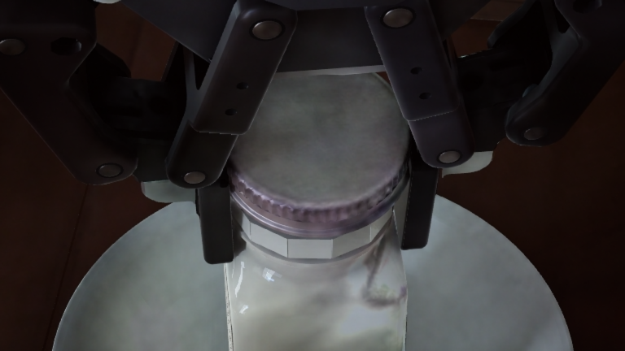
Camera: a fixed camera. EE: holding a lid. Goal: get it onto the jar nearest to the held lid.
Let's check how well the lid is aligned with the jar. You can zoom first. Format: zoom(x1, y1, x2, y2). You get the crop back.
zoom(160, 0, 480, 320)
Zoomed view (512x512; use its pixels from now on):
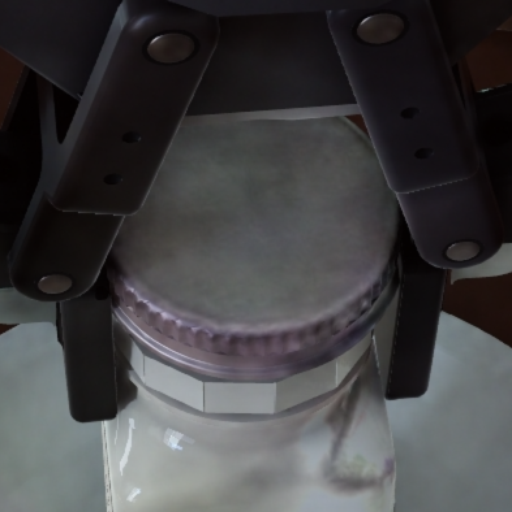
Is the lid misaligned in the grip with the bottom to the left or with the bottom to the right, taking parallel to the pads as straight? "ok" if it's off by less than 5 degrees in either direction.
ok
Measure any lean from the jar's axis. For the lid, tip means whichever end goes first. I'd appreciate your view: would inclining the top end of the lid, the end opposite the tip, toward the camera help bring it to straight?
No
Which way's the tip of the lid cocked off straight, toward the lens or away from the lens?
Away
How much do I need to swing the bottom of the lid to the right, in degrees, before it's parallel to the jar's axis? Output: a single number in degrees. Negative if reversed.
0
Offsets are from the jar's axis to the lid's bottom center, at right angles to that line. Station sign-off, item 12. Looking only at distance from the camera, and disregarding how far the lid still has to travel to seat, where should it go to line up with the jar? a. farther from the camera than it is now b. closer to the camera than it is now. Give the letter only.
a
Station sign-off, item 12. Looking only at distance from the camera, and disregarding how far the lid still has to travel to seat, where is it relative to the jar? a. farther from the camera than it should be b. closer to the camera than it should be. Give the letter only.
b
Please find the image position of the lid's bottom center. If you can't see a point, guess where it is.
(248, 247)
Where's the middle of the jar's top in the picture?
(242, 285)
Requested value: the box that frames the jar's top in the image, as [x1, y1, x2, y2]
[110, 193, 373, 384]
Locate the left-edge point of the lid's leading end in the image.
(91, 248)
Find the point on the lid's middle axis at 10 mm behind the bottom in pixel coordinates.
(248, 208)
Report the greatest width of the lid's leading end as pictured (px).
313
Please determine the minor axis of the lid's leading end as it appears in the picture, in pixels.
260
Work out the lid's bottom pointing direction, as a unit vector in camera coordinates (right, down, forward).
[0.00, 0.54, 0.84]
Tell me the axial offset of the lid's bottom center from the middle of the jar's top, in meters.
0.0101
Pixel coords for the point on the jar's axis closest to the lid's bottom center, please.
(241, 237)
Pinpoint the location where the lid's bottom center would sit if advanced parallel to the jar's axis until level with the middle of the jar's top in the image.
(248, 295)
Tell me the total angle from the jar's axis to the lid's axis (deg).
10
